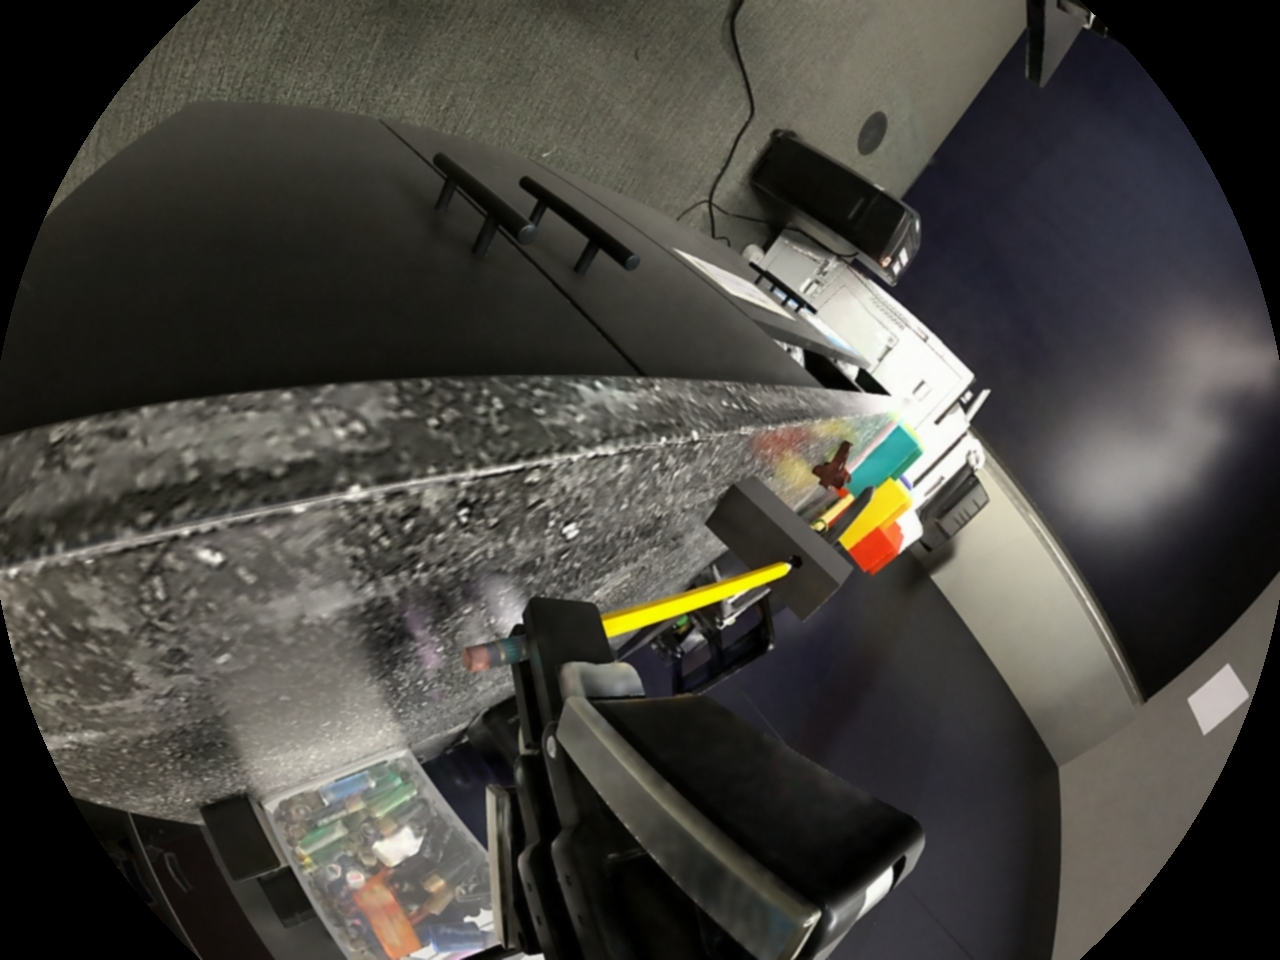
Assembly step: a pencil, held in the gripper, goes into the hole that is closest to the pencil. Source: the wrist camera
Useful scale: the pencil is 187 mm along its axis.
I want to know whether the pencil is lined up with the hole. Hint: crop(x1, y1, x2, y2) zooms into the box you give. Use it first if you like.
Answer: crop(740, 510, 840, 610)
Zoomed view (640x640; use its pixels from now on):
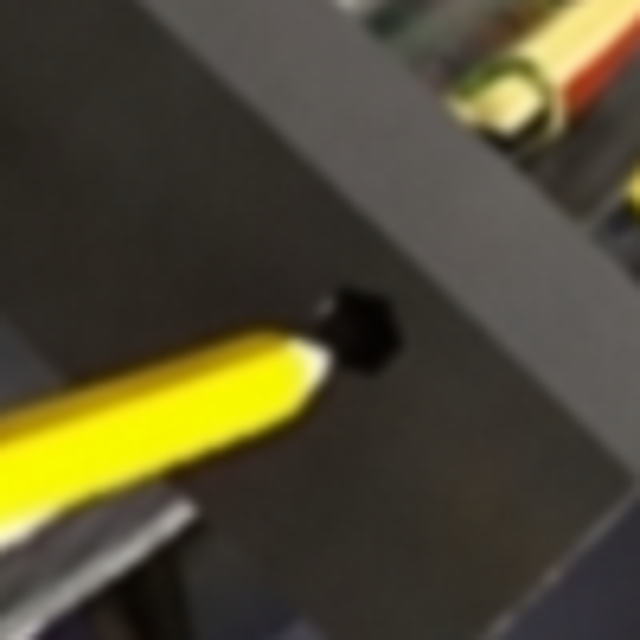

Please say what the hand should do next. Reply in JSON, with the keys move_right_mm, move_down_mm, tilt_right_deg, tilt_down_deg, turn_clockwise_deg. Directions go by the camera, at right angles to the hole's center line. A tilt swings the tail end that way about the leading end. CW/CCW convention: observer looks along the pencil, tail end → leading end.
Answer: {"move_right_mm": 1.8, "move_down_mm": -1.4, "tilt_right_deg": 4, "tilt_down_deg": 9, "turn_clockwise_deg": 0}
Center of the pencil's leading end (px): (321,356)
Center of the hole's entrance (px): (359,332)
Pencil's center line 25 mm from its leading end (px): (194,403)
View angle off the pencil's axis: 26°
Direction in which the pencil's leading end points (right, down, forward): [0.69, 0.01, 0.73]
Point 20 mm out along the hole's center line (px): (274,407)
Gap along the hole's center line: 4 mm
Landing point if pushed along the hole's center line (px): (338,341)
